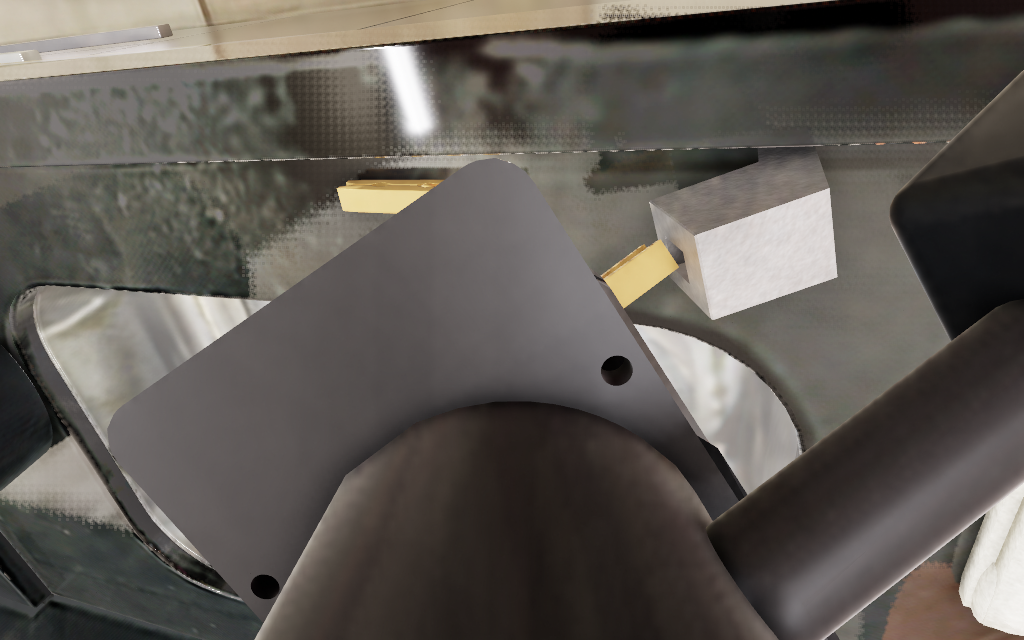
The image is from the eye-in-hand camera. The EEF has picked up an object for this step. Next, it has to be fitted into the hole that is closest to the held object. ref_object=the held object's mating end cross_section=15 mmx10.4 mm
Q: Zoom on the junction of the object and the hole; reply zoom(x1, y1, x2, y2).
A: zoom(590, 190, 740, 340)
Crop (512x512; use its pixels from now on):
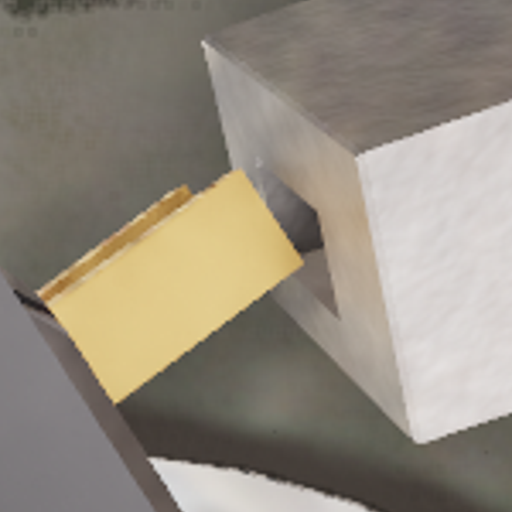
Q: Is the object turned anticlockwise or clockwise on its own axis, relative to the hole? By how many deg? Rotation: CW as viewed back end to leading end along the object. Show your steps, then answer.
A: Across its leading end, its midline runs from [207, 178] to [268, 269]
Matched to the hole, that would run from [217, 179] to [258, 268]
So it's rolled about 20° anticlockwise
So: Anticlockwise, 20 deg
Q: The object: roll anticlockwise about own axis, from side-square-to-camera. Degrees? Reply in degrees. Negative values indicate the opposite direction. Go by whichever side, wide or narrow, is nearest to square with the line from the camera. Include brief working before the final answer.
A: Across its leading end, its midline runs from [207, 178] to [268, 269]
Square to the camera, that would run from [204, 180] to [272, 268]
So it's rolled about 10° clockwise
So: -10
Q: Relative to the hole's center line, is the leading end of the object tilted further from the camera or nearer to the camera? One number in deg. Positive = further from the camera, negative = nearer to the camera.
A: 10
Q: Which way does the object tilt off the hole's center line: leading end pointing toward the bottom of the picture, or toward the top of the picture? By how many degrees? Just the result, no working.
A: Up, 17 deg
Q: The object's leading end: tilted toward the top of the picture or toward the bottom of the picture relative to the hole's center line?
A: Up
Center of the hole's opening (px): [297, 238]
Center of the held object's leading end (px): [238, 224]
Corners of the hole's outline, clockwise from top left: [256, 158], [317, 211], [340, 321], [279, 262]
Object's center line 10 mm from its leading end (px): [155, 285]
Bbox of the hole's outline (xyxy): [256, 158, 340, 321]
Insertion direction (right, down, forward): [0.94, -0.33, -0.04]
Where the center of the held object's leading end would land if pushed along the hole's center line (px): [285, 207]
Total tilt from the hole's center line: 20 deg
